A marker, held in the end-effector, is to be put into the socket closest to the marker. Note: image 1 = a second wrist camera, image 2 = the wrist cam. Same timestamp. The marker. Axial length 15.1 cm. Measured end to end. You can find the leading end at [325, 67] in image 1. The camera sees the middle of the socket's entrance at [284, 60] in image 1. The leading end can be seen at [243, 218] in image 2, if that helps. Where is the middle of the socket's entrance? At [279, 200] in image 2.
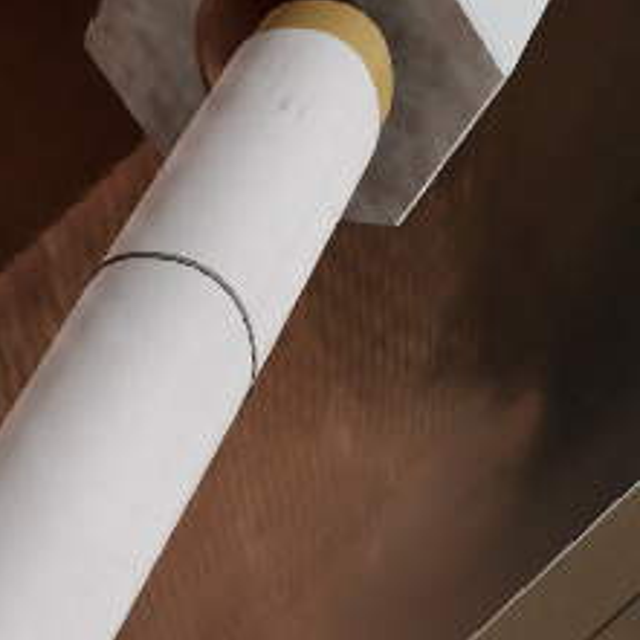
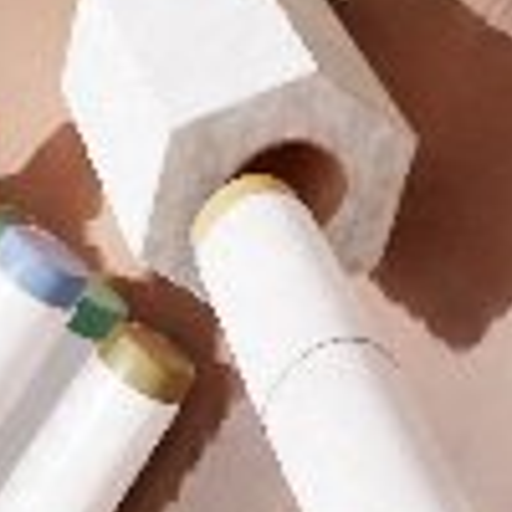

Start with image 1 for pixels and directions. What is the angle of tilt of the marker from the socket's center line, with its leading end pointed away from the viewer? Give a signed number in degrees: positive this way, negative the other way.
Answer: 1
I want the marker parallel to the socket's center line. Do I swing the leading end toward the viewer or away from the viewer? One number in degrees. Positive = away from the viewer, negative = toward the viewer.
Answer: -1
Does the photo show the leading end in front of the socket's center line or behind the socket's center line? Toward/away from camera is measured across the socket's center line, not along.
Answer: in front
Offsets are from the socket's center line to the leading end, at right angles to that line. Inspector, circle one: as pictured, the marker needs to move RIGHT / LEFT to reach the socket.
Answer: Left
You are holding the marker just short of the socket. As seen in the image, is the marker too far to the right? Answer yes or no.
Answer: Yes
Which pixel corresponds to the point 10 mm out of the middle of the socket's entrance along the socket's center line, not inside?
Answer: [244, 128]
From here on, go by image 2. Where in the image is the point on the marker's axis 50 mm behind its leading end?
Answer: [367, 474]
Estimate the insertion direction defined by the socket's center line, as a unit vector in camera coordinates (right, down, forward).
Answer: [-0.38, -0.53, 0.76]
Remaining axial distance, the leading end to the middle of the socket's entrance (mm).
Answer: 5 mm
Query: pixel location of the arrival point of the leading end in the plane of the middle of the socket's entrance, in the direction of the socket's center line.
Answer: [232, 197]
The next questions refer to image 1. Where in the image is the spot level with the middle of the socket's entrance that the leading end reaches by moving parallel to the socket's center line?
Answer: [344, 33]
